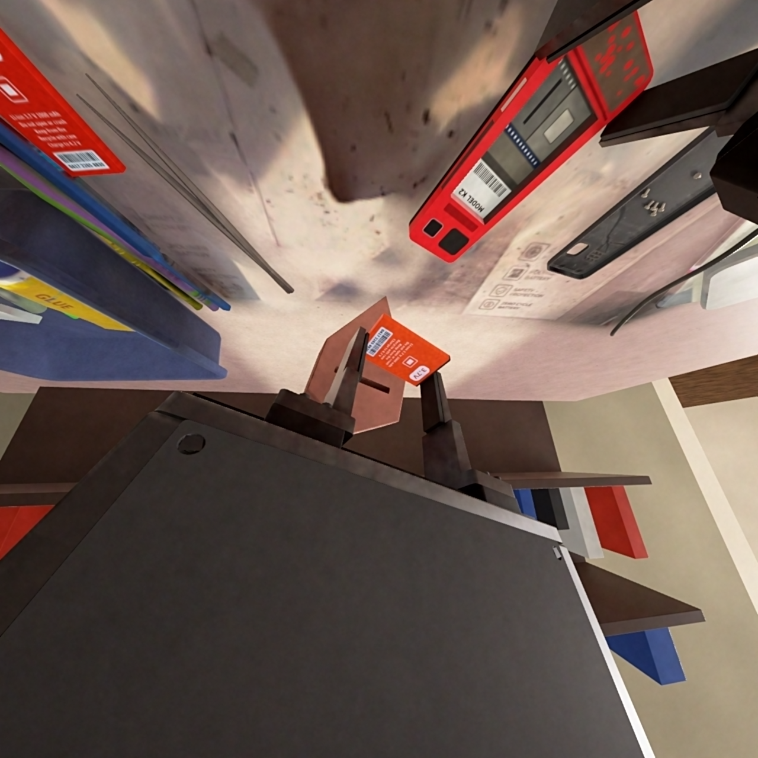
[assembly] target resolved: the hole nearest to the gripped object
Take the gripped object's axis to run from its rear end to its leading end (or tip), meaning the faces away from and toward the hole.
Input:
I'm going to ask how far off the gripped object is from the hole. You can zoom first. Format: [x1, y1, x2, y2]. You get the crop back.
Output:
[290, 300, 440, 450]
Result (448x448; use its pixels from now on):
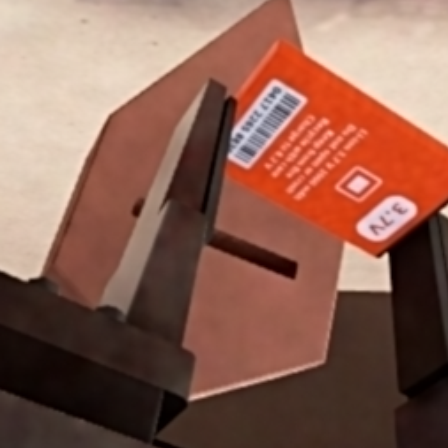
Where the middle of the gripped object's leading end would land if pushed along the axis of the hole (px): (222, 256)
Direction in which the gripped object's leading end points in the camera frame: [-0.53, 0.52, 0.67]

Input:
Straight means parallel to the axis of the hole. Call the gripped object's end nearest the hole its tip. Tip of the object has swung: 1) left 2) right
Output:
1
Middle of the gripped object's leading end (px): (292, 205)

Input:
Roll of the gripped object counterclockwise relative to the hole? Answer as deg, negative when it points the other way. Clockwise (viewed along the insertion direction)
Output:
-4.0

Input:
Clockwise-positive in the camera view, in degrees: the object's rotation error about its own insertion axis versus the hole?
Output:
4.0°
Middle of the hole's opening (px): (219, 240)

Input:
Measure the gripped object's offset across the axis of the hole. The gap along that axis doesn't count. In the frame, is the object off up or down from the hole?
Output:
down
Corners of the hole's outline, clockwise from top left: (136, 195), (299, 262), (295, 281), (130, 214)
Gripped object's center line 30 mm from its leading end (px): (373, 124)

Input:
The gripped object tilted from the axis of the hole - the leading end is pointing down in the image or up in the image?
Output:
Down

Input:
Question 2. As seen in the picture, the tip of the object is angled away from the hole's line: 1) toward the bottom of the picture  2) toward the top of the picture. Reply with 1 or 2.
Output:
1
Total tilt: 16.5°
